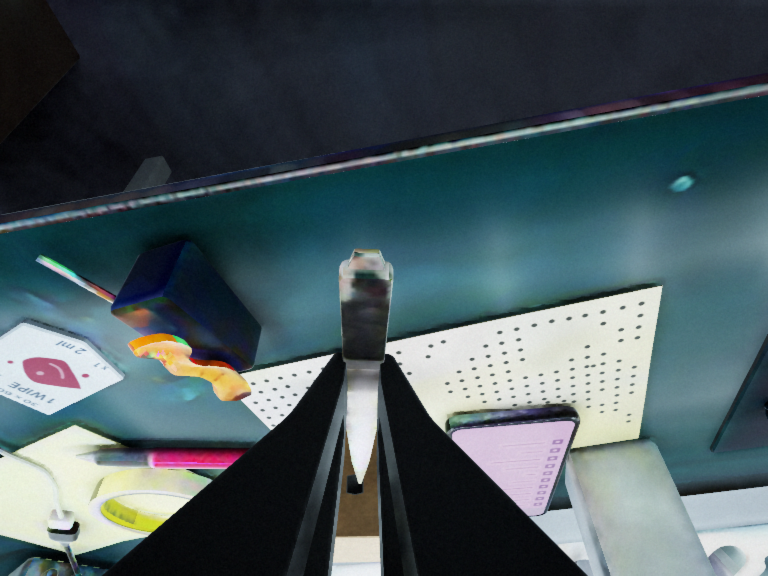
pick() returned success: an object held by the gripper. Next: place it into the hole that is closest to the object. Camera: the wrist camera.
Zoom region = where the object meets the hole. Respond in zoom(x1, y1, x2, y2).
zoom(310, 420, 420, 530)
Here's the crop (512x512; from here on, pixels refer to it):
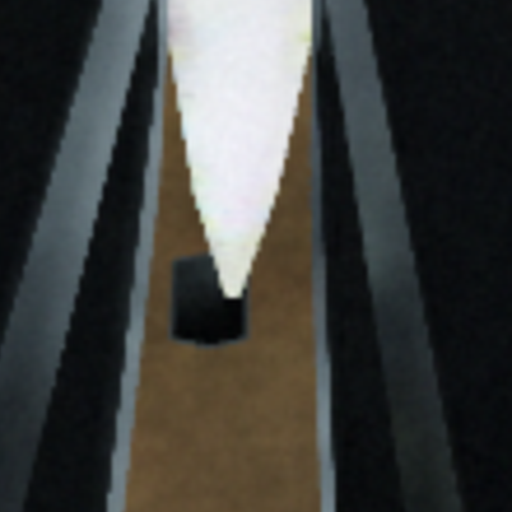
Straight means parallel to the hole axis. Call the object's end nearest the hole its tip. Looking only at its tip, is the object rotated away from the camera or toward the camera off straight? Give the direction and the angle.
Away from the camera, 9.4°
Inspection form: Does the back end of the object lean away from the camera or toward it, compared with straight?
The back end leans 9.4° toward the camera.
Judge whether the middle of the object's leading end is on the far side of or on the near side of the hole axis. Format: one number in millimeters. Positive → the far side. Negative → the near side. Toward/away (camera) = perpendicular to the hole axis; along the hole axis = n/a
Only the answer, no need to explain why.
-1.5
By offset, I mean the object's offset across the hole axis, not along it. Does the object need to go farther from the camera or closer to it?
Farther from the camera, by 1.5 mm.
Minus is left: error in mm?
2.0 mm
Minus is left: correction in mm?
-2.0 mm
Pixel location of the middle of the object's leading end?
(233, 259)
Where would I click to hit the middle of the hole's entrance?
(209, 299)
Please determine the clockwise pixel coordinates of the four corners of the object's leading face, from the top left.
(226, 221), (243, 222), (240, 297), (223, 296)
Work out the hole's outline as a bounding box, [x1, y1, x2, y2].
[172, 256, 246, 344]
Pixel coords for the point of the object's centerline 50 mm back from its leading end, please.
(240, 69)
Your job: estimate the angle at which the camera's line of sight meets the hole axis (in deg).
22.6°
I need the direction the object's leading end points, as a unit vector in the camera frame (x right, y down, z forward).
[-0.05, 0.59, 0.81]
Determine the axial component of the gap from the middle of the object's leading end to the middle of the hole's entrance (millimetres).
12.2 mm
